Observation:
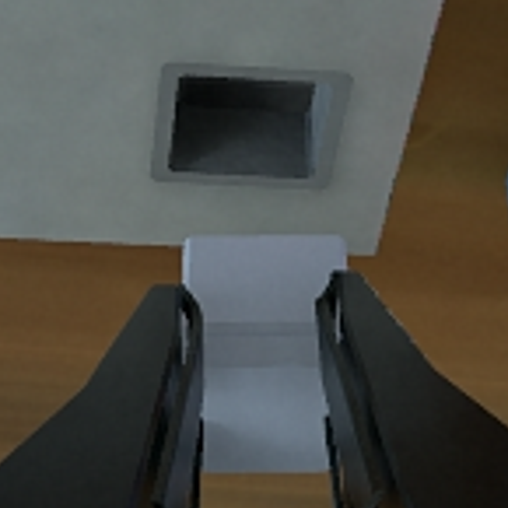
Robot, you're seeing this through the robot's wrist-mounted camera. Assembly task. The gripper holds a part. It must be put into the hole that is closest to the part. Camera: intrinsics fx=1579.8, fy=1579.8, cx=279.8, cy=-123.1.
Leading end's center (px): (263, 295)
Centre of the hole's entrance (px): (248, 128)
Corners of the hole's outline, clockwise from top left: (178, 74), (334, 83), (313, 179), (167, 171)
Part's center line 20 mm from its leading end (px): (267, 416)
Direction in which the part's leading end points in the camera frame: [-0.03, -0.46, 0.89]
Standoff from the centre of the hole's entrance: 0.0284 m
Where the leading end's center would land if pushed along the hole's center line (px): (259, 121)
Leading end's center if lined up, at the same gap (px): (251, 303)
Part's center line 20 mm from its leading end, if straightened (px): (267, 442)
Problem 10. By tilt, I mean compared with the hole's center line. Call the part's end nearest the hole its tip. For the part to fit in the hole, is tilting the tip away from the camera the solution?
No
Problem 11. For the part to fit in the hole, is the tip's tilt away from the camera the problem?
Yes
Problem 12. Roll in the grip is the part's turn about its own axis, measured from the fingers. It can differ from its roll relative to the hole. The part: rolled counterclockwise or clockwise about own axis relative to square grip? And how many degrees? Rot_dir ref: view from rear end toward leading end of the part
Clockwise, 2°
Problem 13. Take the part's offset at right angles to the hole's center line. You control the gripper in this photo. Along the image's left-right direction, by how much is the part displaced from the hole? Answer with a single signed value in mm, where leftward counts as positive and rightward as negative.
-1.6 mm
